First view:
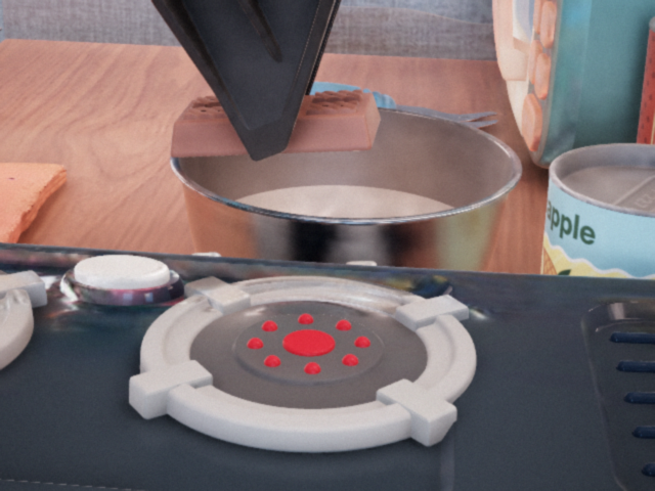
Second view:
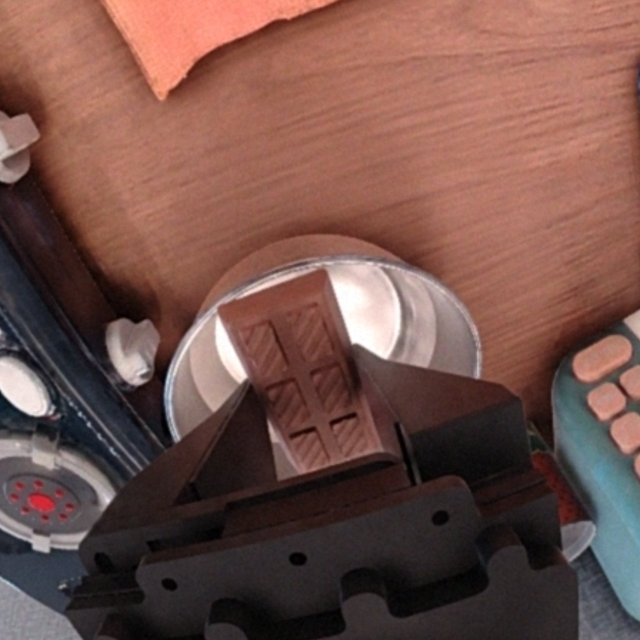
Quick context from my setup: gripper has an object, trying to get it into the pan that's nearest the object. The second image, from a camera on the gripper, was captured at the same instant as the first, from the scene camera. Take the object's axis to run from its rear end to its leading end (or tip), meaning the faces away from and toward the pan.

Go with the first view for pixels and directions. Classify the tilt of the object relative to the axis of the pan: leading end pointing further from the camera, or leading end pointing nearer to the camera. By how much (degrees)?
nearer, 1°

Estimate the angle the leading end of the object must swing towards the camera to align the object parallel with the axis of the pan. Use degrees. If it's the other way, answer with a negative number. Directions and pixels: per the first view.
-1

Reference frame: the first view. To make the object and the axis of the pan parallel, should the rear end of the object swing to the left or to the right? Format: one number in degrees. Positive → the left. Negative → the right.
-6

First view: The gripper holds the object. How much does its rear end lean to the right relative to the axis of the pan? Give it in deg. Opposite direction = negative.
-6

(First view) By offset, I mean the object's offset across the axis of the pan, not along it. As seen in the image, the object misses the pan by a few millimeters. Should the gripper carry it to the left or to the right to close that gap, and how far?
To the right, 23.3 mm

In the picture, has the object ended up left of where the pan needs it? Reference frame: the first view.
Yes

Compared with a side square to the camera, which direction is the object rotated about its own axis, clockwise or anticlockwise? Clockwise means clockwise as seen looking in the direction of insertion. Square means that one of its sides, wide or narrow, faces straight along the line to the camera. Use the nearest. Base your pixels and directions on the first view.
clockwise

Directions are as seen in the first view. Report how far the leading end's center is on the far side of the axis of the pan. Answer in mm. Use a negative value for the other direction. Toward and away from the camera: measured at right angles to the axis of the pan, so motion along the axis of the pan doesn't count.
-0.3
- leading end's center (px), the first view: [277, 138]
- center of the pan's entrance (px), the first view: [346, 155]
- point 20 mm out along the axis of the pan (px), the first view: [347, 98]
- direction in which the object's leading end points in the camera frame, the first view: [0.08, 0.93, 0.37]
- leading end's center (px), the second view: [305, 375]
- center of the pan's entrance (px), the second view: [331, 407]
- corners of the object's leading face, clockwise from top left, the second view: [214, 306], [325, 265], [379, 429], [290, 460]
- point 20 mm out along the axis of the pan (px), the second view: [342, 447]
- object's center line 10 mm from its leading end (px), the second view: [309, 393]
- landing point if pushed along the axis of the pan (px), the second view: [303, 364]
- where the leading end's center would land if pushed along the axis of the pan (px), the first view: [277, 154]
